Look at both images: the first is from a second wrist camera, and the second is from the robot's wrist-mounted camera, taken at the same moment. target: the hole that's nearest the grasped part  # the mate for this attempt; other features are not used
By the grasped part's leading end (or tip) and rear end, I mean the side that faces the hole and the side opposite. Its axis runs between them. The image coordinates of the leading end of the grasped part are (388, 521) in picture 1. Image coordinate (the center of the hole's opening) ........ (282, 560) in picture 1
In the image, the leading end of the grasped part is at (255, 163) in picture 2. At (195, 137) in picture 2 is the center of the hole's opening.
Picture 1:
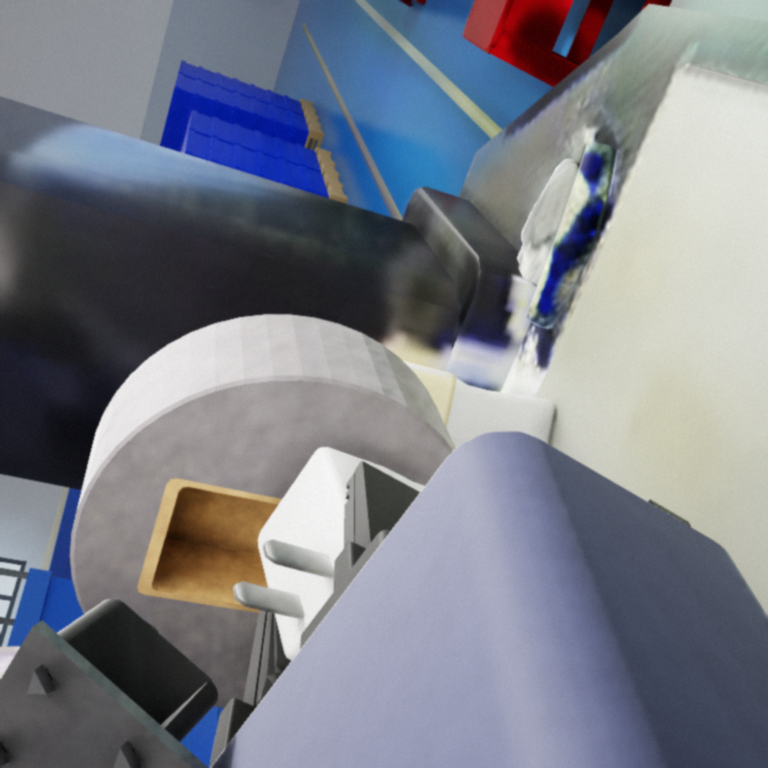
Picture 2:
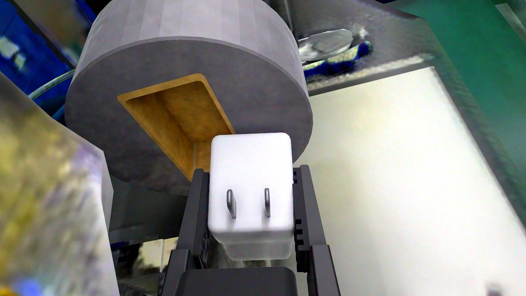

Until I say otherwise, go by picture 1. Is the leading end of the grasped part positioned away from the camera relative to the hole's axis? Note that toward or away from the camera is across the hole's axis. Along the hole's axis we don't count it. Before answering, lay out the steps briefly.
Picture 1: leading end at (388, 521), hole at (282, 560)
Picture 2: leading end at (255, 163), hole at (195, 137)
Let g be the gap along the axis, d the offset away from picture 1's camera, and s the offset to the right in picture 1
s ≈ 29.2 mm
In picture 1 it looks -6.4 mm out along the axis: 0.6 g + 0.8 d - 0.08 s = -6.4
In picture 2 it looks 29.3 mm across the axis (right is positive): -0.6 d + 0.8 s = 29.3
Solving: g = 6.4 mm, d = -9.9 mm
So: No
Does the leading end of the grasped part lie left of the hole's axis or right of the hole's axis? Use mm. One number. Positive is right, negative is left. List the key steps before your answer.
Leading end at (388, 521), hole at (282, 560)
Gap along the axis ≈ 6.3 mm
Pushed straight in, it lands at (384, 507)
Its miss has a component of 109.3 px right
Scale that way ≈ 3.74 px/mm
Offset = 109.3 / 3.74 = 29.2 mm
So: 29.2
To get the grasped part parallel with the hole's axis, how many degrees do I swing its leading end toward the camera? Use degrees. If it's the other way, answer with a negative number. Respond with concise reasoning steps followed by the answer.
If it were straight, the grasped part would be seen about 36° from end-on
It's seen about 46° from end-on
Its rear end leans 46 - 36 = 10° away from the camera, so its leading end points toward the camera
So: -10
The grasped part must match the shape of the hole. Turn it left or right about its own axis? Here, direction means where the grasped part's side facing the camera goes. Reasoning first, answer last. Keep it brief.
Across its leading end, its midline runs from (356, 563) to (421, 477)
Matched to the hole, that would run from (367, 565) to (409, 474)
So it's rolled about 13° right
So: Left
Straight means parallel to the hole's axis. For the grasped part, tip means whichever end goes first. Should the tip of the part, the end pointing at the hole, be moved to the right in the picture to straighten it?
Yes
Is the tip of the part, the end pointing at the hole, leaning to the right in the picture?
No
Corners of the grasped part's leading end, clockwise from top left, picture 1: (319, 441), (510, 508), (445, 588), (254, 535)
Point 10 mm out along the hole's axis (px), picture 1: (285, 583)
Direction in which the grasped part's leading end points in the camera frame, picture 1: [-0.28, -0.55, 0.79]
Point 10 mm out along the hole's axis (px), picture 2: (194, 155)
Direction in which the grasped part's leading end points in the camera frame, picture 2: [-0.02, -0.89, 0.45]
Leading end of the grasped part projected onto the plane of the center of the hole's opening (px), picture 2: (254, 153)
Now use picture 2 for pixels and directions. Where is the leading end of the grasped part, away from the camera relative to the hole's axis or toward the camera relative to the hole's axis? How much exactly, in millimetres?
Away, 12.8 mm
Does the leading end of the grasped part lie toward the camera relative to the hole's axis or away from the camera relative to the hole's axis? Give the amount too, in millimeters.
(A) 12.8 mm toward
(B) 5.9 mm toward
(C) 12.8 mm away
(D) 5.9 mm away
C
